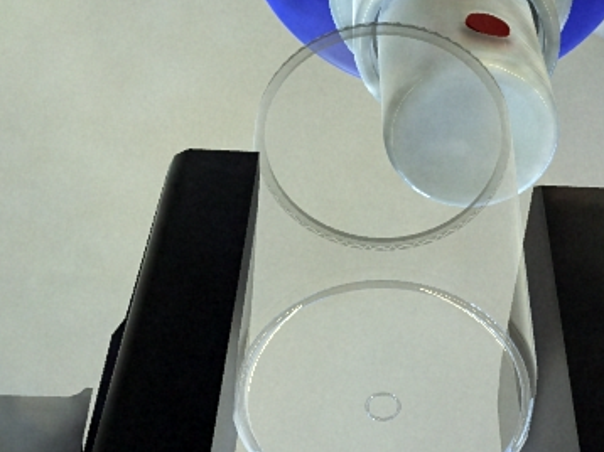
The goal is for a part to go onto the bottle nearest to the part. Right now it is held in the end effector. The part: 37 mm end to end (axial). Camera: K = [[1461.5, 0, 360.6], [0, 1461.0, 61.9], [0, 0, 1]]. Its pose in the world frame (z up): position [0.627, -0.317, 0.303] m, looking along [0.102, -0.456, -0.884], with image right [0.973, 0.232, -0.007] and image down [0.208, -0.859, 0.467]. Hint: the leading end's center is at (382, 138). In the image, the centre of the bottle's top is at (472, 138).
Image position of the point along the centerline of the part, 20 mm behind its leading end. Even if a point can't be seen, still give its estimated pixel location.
(382, 264)

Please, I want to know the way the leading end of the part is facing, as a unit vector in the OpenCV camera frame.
[0.01, -0.44, 0.90]

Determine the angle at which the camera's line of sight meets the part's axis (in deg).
29.3 deg

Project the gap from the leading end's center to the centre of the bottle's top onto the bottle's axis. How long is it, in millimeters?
0.9 mm

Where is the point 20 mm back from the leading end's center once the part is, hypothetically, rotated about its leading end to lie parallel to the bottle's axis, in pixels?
(384, 270)

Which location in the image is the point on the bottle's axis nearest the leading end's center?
(472, 143)

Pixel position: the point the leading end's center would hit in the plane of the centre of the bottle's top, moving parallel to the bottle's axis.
(382, 133)

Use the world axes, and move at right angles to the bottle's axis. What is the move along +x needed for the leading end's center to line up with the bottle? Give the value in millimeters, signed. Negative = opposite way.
8.0

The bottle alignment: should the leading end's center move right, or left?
right

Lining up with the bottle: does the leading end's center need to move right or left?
right

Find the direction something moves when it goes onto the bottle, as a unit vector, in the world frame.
[0.00, 0.00, -1.00]

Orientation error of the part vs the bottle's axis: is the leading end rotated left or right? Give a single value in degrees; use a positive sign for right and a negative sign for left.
0.2

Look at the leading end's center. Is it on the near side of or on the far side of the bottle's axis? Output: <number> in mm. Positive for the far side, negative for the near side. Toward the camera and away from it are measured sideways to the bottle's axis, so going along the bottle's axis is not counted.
-1.1

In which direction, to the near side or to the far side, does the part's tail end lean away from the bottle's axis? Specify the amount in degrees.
near side, 1.5 deg

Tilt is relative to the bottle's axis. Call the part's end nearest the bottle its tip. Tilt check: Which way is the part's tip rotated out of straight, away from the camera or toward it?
The tip is rotated 1.5° away from the camera.

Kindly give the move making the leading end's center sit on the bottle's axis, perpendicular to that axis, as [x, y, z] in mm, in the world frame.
[8.0, 1.4, 0.0]

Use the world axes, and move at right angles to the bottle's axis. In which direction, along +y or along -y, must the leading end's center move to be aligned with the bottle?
+y
